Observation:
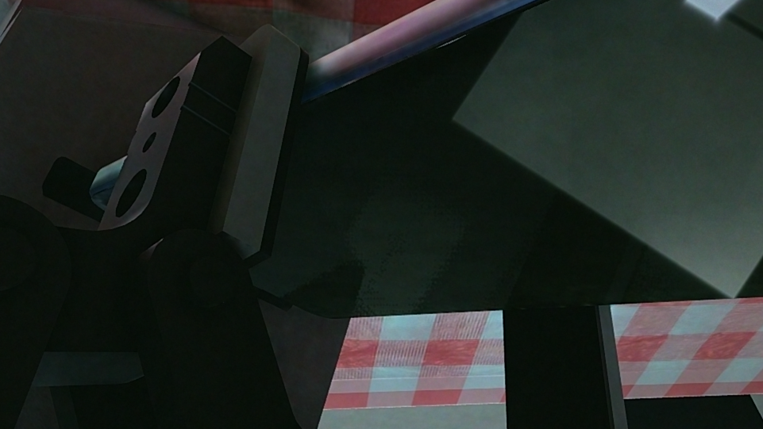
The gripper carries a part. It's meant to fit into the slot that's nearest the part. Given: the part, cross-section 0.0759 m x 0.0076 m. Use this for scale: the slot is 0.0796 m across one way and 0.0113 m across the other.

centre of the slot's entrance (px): (186, 241)
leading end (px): (220, 254)
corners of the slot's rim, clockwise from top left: (58, 153), (301, 279), (290, 313), (37, 192)
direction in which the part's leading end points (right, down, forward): [-0.66, 0.15, 0.73]
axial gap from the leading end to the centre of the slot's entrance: 16.6 mm
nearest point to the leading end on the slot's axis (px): (214, 235)
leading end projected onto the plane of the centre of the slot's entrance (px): (192, 260)
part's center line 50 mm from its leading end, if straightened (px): (334, 234)

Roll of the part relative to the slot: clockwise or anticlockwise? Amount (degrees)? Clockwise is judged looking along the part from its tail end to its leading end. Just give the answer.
0°

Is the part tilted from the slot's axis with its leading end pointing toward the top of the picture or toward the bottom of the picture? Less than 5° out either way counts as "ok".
ok

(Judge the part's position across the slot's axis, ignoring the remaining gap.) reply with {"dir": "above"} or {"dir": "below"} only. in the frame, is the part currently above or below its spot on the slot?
{"dir": "below"}

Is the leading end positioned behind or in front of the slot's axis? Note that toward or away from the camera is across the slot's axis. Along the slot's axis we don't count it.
behind
